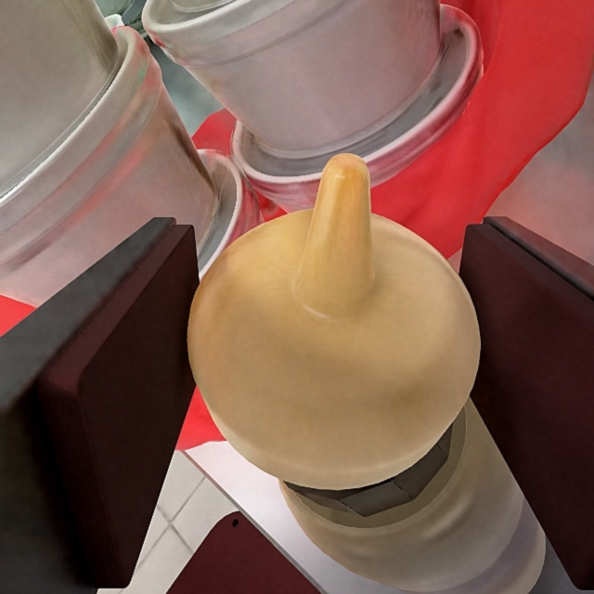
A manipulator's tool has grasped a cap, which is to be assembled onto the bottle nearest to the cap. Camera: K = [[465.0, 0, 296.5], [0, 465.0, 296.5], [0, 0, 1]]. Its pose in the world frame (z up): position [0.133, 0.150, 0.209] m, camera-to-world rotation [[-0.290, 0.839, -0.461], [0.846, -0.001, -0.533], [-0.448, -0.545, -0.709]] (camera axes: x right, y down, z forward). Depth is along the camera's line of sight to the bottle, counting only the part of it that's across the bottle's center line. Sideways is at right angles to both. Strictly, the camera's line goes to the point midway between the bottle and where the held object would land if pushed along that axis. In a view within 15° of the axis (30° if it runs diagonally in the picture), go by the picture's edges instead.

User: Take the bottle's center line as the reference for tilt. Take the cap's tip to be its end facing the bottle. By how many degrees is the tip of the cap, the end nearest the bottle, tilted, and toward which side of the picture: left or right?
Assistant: 18.4° to the left

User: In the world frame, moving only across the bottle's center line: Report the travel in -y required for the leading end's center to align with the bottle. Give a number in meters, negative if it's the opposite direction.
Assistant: 0.0024

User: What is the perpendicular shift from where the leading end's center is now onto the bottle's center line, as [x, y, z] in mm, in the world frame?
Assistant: [2.2, -2.4, 0.0]

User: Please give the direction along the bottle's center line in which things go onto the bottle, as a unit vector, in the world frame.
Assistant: [0.00, 0.00, -1.00]

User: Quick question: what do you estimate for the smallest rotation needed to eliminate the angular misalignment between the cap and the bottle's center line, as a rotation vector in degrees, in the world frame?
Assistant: [26, 4, 0]

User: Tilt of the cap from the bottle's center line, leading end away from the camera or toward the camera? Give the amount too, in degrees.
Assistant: away, 18.8 degrees

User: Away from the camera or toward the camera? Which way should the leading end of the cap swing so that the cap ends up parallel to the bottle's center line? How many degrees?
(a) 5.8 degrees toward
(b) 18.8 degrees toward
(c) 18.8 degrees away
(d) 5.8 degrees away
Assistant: b
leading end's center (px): (328, 357)
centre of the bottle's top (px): (338, 394)
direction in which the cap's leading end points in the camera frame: [0.01, 0.55, 0.83]
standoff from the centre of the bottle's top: 0.0112 m
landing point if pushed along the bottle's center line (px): (352, 384)
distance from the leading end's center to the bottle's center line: 0.0032 m
